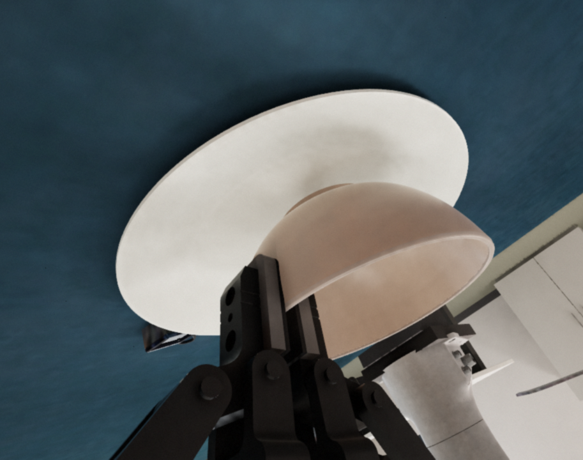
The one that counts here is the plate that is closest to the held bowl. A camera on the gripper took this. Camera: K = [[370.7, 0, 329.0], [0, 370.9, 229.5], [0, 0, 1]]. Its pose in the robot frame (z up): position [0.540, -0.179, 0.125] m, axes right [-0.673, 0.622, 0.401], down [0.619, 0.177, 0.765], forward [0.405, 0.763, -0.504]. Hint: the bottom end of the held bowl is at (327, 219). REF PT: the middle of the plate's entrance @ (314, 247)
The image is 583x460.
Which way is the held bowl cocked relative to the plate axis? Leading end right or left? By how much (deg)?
right, 2 degrees
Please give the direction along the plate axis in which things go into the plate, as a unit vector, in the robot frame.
[0.00, 0.00, -1.00]
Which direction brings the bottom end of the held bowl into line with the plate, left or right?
left
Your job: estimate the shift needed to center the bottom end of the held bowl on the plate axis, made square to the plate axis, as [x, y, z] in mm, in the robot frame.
[26.3, 17.9, 0.0]
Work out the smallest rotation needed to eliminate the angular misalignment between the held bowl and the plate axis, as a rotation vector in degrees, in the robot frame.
[0, -2, 0]
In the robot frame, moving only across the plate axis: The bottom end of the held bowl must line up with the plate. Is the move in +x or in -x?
+x
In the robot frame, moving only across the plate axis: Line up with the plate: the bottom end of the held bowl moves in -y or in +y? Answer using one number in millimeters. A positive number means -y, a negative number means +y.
-18
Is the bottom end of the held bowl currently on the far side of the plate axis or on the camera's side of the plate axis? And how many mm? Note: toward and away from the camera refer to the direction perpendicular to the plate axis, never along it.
camera's side, 29 mm
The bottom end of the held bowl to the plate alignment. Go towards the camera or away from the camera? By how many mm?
away, 29 mm
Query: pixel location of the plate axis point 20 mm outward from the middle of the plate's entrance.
(327, 275)
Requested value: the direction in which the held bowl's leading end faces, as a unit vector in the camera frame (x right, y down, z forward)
[-0.38, -0.79, 0.49]
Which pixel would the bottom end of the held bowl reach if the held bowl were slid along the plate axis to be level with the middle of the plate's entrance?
(324, 213)
